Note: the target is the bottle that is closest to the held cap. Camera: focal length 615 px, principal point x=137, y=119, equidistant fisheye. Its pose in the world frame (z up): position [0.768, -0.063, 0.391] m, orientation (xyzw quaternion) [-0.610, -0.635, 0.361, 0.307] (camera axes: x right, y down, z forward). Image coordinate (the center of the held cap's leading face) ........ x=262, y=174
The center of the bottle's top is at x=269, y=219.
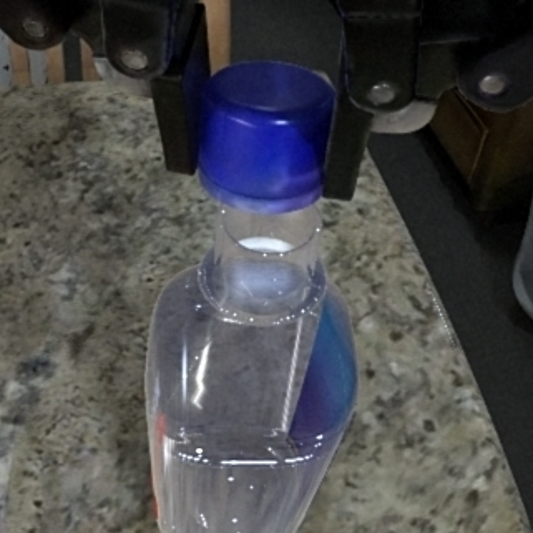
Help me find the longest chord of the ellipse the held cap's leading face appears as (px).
130
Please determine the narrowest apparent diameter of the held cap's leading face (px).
73
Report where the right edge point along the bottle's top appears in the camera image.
x=323, y=224
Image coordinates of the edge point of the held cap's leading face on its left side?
x=198, y=167
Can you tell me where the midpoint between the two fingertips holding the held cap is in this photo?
x=267, y=154
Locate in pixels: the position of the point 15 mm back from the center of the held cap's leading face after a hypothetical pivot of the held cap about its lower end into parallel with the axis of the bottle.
x=267, y=121
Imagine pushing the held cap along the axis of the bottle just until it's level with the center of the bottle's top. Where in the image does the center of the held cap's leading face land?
x=260, y=200
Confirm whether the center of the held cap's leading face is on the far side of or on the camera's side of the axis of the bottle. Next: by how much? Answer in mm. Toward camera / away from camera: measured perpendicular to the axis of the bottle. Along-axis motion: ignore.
6.5 mm to the far side
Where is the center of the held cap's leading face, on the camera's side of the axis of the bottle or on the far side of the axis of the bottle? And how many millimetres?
6.5 mm to the far side
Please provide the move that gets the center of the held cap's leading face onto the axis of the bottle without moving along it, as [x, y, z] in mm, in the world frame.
[6.9, 1.6, 0.0]
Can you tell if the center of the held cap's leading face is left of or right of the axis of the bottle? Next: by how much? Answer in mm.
2.7 mm left
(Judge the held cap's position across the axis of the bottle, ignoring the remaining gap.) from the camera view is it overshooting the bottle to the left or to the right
to the left
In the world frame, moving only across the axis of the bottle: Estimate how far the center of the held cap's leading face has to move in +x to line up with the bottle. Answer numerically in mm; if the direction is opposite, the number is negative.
6.9
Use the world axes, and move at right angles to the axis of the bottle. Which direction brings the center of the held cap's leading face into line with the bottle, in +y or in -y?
+y
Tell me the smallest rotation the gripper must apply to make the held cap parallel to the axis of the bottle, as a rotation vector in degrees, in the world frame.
[1, 4, 0]
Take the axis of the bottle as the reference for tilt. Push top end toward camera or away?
toward
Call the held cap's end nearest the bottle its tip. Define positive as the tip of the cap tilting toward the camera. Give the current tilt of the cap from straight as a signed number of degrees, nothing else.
4
